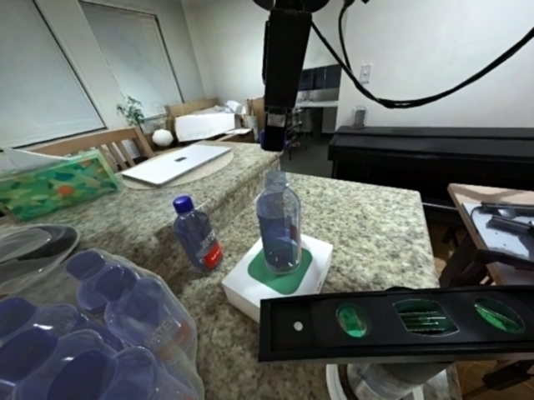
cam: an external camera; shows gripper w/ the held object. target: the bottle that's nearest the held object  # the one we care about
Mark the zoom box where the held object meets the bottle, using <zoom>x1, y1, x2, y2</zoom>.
<zoom>220, 110, 320, 210</zoom>
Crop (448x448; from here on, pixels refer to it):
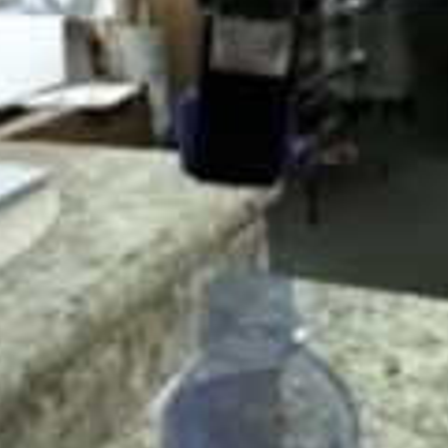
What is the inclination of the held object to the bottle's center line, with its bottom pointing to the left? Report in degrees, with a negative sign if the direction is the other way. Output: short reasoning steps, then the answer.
Bottom at [237, 165]
10 mm back along its center line: [235, 127]
If it were straight, that would be at [234, 128]
The difference has a component of 1.4 px to the right
At about 3.78 px/mm, that's 1.4 / 3.78 = 0.4 mm
Its tail end leans asin(0.4 / 10) = 2° that way, so its bottom points to the left
Final answer: +2
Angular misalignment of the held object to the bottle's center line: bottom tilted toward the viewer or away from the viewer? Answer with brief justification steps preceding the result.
If it were straight, the held object would be seen about 73° from end-on
It's seen about 77° from end-on
Its tail end leans 77 - 73 = 4° away from the viewer, so its bottom points toward the viewer
Final answer: toward
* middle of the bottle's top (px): [247, 287]
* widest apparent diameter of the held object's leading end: 114 px
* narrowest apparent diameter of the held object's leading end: 26 px
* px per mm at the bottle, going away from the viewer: 1.6
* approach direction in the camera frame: [0.10, 0.83, 0.55]
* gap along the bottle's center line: 30.5 mm
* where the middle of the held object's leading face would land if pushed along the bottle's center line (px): [246, 269]
